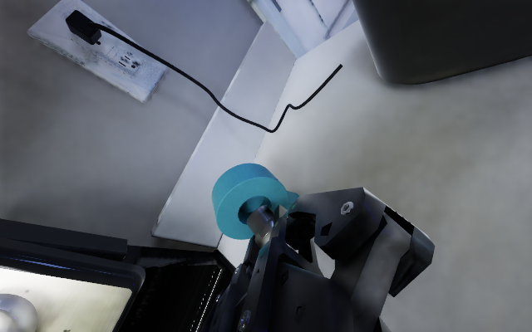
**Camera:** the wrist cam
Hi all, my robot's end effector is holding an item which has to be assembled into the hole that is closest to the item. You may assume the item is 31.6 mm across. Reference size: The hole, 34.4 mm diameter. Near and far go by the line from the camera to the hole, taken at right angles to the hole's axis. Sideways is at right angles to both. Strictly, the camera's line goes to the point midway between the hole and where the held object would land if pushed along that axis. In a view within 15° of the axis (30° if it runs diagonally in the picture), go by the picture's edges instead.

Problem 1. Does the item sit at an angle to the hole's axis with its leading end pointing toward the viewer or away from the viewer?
toward
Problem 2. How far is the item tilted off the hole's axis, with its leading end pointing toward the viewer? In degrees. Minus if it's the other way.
22
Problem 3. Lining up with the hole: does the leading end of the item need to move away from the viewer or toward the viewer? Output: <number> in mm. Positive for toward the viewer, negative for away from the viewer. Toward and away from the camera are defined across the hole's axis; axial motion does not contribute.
0.1
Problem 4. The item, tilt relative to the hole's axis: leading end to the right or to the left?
left
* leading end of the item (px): x=257, y=214
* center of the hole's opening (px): x=255, y=210
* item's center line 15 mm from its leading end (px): x=267, y=226
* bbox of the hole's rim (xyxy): [238, 195, 271, 225]
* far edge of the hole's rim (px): x=261, y=221
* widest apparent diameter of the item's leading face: 28 px
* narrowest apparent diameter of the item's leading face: 10 px
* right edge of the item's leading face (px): x=267, y=205
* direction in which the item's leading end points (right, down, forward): [-0.63, -0.58, 0.51]
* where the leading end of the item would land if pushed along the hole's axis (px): x=255, y=211
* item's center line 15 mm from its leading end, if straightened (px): x=263, y=225
